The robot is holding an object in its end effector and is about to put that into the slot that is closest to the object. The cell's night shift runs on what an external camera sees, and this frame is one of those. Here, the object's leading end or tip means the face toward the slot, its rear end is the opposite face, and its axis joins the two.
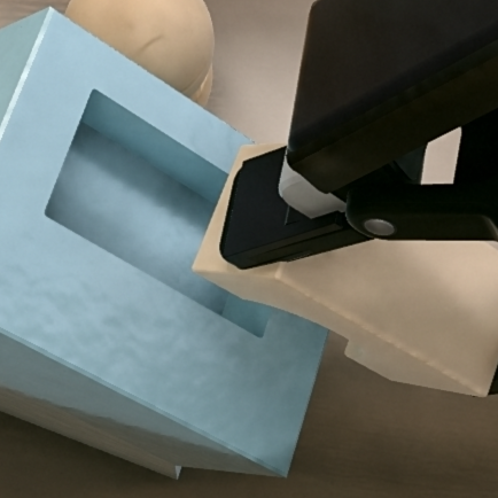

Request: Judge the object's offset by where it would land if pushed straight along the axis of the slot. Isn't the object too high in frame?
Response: No

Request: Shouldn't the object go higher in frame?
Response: Yes

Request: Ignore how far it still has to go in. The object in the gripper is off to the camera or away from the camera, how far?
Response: Away from the camera, 26 mm.

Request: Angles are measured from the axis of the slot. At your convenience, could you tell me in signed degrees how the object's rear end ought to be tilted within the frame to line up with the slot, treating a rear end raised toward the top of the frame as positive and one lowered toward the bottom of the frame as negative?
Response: +6°

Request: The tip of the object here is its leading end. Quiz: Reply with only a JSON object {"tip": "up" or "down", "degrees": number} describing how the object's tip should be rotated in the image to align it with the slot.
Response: {"tip": "down", "degrees": 6}

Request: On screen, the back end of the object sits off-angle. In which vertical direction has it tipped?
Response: Down

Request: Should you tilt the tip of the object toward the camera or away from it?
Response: toward

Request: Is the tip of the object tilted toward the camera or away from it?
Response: away
